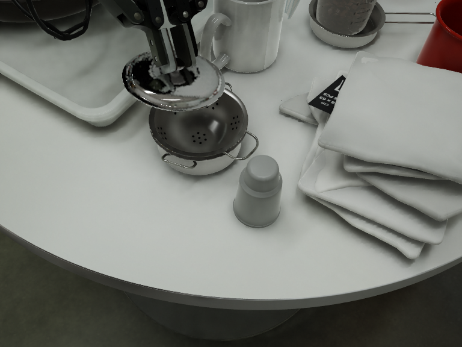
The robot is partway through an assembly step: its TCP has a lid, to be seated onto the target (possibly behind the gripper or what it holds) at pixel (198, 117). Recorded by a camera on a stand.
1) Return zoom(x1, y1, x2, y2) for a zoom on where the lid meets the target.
zoom(0, 0, 270, 270)
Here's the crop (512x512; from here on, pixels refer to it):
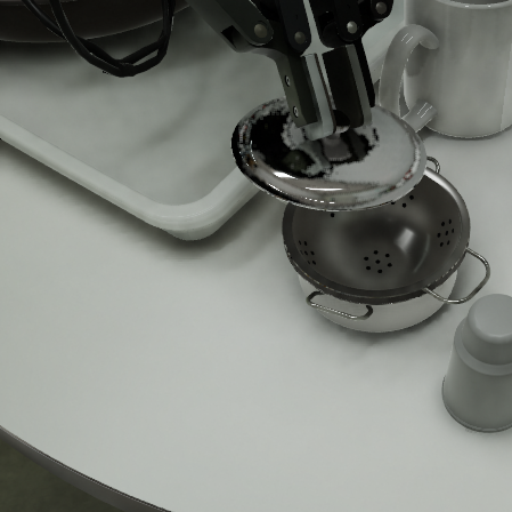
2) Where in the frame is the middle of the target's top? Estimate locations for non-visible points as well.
(376, 222)
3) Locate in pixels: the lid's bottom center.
(330, 149)
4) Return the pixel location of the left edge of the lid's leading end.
(231, 142)
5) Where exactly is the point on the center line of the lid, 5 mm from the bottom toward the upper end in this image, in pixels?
(331, 141)
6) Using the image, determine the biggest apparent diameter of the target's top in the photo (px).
189 px
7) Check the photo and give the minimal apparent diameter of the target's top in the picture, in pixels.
142 px
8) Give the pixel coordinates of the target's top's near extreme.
(382, 298)
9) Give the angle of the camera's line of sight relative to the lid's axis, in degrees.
54.7 deg
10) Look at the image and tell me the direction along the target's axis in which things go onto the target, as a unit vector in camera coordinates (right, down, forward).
[-0.04, 0.57, 0.82]
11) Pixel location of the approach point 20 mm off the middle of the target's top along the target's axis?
(375, 196)
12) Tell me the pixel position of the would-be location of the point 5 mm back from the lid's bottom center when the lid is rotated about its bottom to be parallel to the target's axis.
(329, 142)
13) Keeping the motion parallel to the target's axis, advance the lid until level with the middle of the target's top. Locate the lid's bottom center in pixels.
(335, 206)
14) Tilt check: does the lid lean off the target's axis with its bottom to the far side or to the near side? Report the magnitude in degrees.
near side, 8.1 deg
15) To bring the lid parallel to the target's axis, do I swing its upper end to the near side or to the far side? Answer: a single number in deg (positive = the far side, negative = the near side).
-8.1
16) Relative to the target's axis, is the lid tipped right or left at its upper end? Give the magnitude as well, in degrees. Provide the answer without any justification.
right, 7.6 deg
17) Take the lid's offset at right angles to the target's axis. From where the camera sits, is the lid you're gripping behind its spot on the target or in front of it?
Behind
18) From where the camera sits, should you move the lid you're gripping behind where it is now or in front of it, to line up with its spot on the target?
In front
